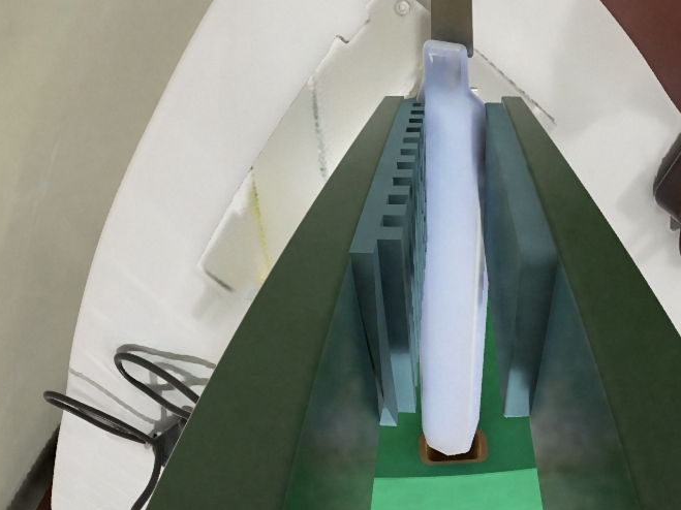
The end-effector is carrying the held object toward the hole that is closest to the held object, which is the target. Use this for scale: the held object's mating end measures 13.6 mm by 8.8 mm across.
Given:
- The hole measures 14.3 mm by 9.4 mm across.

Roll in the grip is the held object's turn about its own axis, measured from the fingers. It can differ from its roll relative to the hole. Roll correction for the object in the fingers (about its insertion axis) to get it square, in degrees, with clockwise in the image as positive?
-6°

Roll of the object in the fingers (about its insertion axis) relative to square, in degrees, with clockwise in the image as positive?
6°

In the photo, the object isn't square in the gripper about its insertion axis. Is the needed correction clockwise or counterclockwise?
Counterclockwise

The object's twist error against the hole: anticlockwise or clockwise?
The twist error is clockwise.

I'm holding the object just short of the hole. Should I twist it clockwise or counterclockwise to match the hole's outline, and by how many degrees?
Counterclockwise, 10 degrees.
